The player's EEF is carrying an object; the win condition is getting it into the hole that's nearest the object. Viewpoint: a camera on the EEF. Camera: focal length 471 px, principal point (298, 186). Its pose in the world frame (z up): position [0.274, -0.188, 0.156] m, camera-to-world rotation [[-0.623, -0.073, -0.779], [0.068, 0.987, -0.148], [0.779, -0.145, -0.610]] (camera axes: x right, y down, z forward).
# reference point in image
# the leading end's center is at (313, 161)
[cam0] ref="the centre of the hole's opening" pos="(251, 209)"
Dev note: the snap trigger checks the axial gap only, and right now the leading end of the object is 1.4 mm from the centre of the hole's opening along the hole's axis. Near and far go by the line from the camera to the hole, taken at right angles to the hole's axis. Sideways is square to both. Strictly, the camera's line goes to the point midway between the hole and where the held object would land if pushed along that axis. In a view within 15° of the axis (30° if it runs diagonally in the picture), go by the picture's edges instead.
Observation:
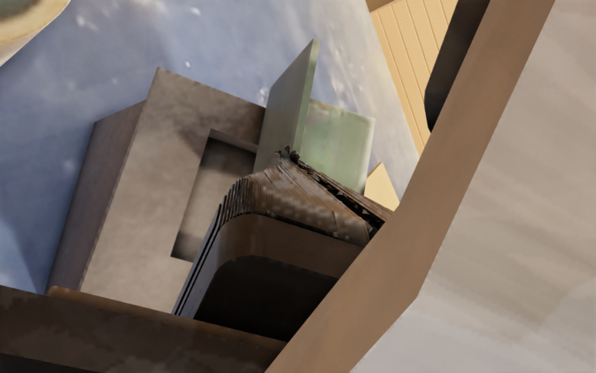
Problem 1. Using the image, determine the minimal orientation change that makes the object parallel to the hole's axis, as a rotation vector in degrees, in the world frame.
[1, 0, -1]
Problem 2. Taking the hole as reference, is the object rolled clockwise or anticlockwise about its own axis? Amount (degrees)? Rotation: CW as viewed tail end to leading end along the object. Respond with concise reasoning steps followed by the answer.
Across its leading end, its midline runs from (302, 220) to (323, 104)
Matched to the hole, that would run from (298, 219) to (327, 106)
So it's rolled about 5° anticlockwise
Final answer: 5° anticlockwise
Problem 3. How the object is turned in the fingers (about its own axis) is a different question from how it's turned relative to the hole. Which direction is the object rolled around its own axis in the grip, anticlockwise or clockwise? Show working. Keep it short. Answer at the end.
Across its leading end, its midline runs from (302, 220) to (323, 104)
Square in the fingers, that would run from (297, 219) to (328, 106)
So it's rolled about 5° anticlockwise
Final answer: Anticlockwise
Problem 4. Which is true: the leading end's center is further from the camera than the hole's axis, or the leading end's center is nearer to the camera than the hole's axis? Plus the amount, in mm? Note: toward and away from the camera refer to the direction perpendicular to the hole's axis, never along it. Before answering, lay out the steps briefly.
Leading end at (313, 161), hole at (251, 209)
Gap along the axis ≈ 1.4 mm
Pushed straight in, it lands at (311, 161)
Its miss has a component of 74.7 px further from the camera
Scale that way ≈ 2.6 px/mm
Offset = 74.7 / 2.6 = 28.7 mm
Final answer: 28.7 mm further
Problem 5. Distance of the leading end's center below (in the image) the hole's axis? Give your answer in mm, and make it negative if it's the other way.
-5.7
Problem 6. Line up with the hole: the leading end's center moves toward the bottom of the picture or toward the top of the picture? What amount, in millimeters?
5.7 mm down
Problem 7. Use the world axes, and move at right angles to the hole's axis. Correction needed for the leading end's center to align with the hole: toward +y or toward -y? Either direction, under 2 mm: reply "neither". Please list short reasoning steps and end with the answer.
Move toward the bottom of the picture ≈ 5.7 mm, along [-0.36, 0.91, 0.21]
Move further from the camera ≈ -28.8 mm, along [-0.77, -0.41, 0.48]
y: 5.7 × 0.91 + -28.8 × -0.41 = 17.0 mm
Final answer: +y
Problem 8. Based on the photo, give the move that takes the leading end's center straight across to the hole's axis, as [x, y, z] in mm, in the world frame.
[20.2, 17.1, -12.7]
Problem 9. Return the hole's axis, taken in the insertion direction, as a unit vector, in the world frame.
[-0.53, -0.01, -0.85]
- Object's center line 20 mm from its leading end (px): (335, 150)
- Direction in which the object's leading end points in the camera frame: [-0.34, 0.13, 0.93]
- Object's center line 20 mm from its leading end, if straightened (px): (335, 149)
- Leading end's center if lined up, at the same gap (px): (252, 208)
